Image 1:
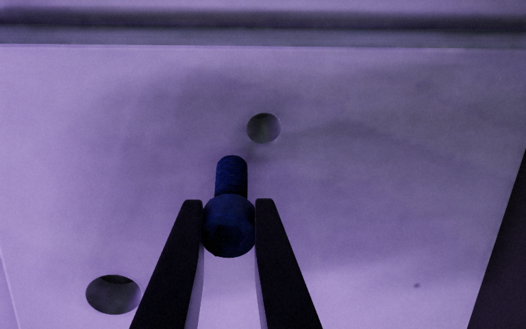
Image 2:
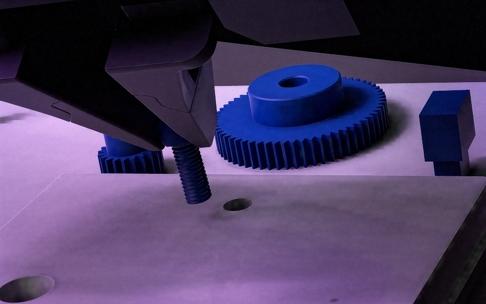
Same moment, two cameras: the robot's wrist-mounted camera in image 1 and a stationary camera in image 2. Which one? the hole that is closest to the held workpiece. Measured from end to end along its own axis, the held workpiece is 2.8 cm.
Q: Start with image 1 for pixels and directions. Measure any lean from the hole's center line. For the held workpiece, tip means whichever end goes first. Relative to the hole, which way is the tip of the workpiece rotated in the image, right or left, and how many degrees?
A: Right, 4 degrees

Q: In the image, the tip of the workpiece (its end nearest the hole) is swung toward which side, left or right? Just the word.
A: right

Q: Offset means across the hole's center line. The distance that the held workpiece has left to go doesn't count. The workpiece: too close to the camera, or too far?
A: Too far

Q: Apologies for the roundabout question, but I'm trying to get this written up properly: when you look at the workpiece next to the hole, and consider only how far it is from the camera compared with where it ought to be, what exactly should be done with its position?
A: Move it closer to the camera

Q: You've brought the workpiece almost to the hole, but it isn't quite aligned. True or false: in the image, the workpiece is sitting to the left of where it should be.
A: True
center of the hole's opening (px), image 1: (264, 128)
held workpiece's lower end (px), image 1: (232, 166)
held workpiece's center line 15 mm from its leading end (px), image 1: (230, 200)
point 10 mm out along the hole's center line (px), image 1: (267, 147)
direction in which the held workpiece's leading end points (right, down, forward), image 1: [-0.01, -0.54, 0.84]
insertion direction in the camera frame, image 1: [-0.09, -0.53, 0.84]
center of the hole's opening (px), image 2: (237, 204)
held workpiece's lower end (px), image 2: (199, 198)
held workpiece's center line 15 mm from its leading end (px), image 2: (187, 154)
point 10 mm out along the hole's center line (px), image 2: (232, 174)
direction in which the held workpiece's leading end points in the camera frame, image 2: [0.23, 0.91, 0.34]
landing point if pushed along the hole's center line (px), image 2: (202, 215)
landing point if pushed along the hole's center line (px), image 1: (231, 155)
